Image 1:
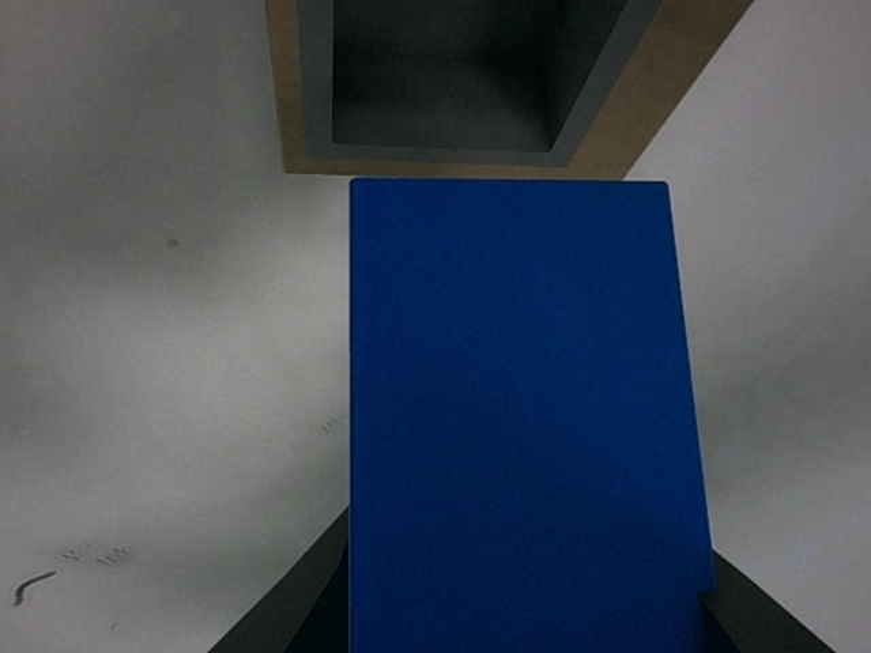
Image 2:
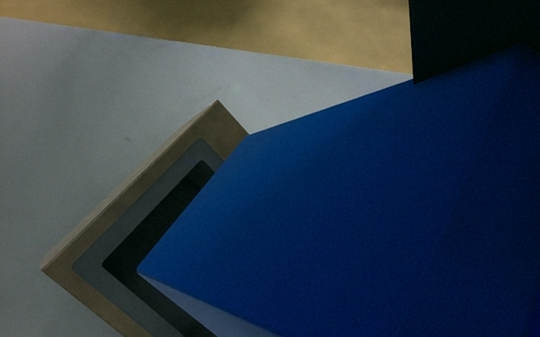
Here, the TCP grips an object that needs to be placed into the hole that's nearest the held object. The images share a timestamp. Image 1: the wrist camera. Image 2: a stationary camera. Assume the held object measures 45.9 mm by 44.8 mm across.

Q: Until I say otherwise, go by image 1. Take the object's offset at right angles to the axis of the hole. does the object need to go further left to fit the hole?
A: yes
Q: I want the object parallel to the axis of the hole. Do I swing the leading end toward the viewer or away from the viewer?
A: away
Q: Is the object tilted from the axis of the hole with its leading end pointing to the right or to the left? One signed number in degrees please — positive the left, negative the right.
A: -1
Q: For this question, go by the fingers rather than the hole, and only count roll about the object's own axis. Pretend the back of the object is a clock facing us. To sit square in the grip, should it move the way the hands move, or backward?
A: It should move backward, 11°.
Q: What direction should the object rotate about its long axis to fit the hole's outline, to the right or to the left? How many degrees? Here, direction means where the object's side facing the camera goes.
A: right, 3°
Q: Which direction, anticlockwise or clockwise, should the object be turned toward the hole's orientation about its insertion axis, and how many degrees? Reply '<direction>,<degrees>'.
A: clockwise,3
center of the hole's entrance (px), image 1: (461, 78)
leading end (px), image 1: (487, 239)
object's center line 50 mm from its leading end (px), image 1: (503, 553)
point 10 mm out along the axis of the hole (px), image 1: (464, 126)
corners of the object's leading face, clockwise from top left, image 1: (348, 175), (671, 179), (581, 283), (353, 283)
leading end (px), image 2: (256, 252)
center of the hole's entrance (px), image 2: (206, 255)
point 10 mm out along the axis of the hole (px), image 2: (218, 256)
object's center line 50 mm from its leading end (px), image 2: (417, 275)
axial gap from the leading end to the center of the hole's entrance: 31.7 mm
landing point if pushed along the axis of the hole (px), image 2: (211, 248)
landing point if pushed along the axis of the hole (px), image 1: (477, 78)
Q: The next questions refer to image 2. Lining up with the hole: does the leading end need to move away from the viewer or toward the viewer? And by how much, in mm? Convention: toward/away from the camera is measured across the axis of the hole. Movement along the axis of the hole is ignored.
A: toward, 1.5 mm
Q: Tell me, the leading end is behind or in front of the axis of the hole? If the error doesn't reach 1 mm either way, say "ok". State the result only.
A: behind
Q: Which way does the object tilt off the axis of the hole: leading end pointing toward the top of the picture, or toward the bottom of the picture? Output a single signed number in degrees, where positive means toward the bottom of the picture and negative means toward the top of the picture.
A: -2
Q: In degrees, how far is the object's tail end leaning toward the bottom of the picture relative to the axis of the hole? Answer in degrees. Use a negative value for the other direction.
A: 2
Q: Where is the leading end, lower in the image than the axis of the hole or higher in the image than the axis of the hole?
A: higher
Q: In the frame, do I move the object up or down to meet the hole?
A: down
